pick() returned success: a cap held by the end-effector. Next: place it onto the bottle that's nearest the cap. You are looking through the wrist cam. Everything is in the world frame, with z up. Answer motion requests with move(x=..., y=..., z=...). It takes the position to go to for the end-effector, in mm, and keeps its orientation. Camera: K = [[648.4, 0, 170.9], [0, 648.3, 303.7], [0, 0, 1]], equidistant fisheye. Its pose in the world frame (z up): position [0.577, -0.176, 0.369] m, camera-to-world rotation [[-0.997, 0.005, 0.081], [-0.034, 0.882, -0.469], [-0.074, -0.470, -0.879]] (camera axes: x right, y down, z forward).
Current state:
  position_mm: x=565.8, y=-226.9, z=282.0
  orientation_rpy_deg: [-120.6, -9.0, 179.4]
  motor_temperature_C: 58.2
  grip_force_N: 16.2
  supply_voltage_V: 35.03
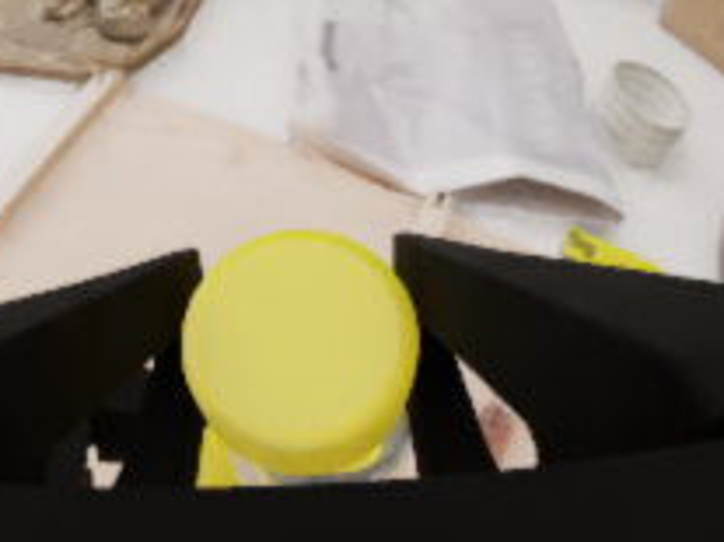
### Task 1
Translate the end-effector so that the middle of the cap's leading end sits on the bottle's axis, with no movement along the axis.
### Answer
move(x=560.6, y=-223.5, z=282.0)
